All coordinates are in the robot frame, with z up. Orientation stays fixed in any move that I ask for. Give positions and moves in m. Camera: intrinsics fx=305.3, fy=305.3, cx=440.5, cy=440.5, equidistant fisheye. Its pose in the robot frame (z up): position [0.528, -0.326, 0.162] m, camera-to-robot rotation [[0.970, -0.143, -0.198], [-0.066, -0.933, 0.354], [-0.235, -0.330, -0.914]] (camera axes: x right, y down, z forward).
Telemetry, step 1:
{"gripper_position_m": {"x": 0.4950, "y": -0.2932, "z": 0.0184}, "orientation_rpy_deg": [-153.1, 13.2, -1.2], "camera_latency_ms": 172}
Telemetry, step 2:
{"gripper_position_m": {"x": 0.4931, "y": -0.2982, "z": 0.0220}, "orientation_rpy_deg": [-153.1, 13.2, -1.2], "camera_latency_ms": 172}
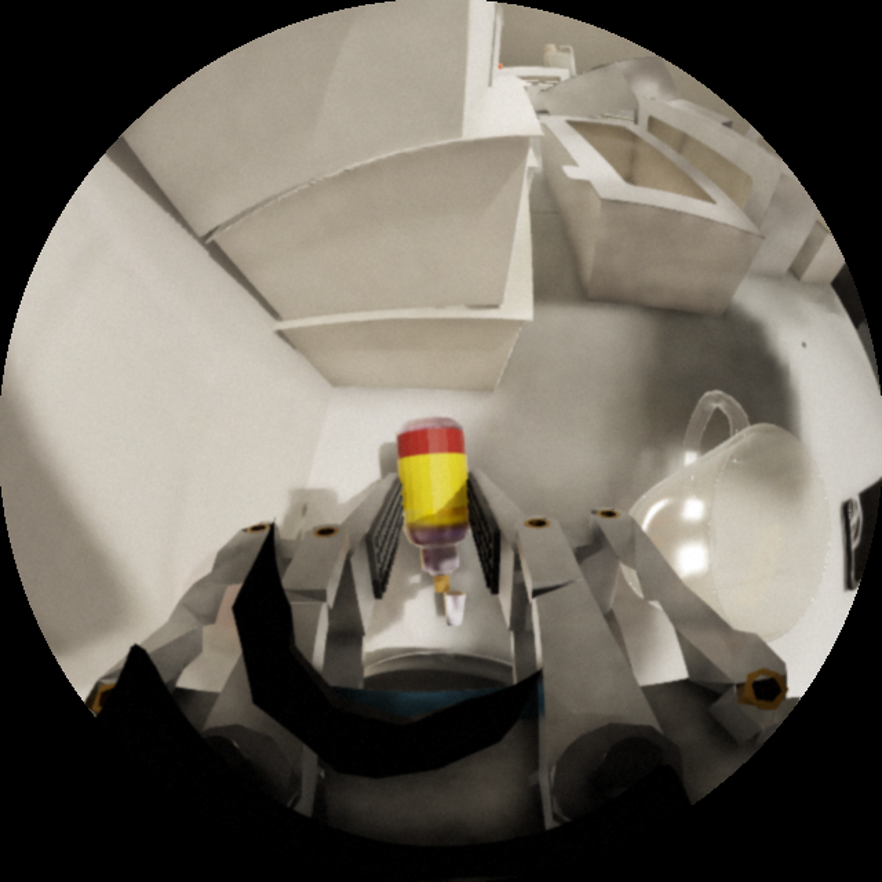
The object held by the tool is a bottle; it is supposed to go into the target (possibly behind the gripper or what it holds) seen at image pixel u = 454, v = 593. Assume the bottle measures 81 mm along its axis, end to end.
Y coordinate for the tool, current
-0.2982
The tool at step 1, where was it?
{"x": 0.4950, "y": -0.2932, "z": 0.0184}
